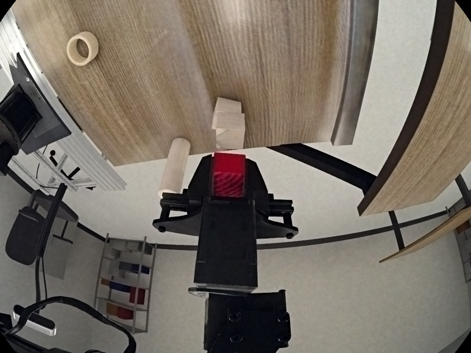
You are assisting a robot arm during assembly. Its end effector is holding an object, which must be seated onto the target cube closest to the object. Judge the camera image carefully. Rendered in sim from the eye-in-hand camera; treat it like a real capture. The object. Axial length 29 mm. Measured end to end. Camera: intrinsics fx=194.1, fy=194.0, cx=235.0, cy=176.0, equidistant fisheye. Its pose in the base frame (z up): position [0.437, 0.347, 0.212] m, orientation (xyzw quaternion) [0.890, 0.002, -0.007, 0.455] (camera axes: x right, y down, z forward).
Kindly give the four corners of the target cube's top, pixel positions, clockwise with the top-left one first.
(215, 128), (245, 129), (242, 149), (216, 148)
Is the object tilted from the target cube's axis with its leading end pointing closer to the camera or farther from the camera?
farther
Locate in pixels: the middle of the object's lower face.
(228, 166)
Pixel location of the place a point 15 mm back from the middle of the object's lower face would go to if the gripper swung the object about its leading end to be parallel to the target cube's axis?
(228, 179)
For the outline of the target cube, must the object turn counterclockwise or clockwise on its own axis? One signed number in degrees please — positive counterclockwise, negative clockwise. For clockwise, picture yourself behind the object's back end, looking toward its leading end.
2
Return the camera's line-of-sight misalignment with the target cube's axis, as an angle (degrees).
43
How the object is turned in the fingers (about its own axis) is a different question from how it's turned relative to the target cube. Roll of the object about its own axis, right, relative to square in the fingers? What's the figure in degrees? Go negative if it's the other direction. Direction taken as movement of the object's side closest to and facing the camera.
1
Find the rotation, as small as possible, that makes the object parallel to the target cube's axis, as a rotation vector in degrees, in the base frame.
[18, -1, 0]
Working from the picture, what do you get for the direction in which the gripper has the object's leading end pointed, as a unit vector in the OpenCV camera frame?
[-0.01, -0.60, 0.80]
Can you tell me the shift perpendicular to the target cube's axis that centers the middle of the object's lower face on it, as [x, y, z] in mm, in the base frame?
[0.0, -0.1, 0.0]
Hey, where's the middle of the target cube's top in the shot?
(229, 139)
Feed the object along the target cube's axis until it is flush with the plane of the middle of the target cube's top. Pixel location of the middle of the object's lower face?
(229, 139)
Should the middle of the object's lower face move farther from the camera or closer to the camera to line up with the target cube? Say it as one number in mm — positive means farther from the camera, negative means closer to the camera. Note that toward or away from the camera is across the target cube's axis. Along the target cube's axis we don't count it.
0.1
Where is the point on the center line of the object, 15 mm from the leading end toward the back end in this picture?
(228, 176)
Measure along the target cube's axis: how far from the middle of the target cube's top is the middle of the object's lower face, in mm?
36.8 mm
